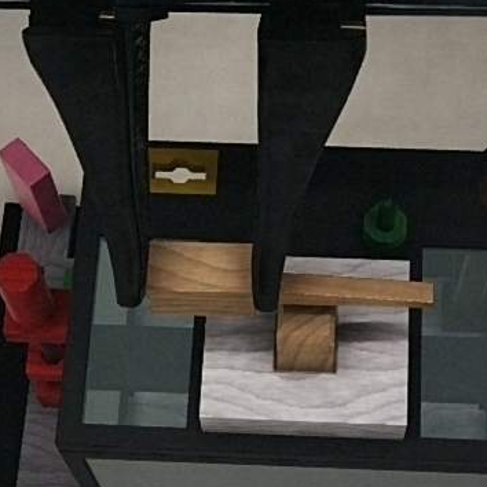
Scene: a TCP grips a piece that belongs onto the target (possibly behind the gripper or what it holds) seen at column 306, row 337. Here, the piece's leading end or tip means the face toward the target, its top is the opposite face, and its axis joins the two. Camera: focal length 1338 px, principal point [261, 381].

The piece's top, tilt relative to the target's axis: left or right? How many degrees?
1° right

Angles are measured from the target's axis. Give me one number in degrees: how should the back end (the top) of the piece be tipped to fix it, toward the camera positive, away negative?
-2°

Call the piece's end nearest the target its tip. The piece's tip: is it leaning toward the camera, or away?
away

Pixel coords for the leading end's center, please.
[292, 294]

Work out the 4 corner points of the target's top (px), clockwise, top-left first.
[209, 252], [410, 259], [408, 426], [197, 418]

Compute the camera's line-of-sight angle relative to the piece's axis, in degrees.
22

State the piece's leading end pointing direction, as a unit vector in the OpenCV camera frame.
[0.02, 0.31, 0.95]

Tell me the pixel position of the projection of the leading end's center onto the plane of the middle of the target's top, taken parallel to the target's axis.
[293, 336]
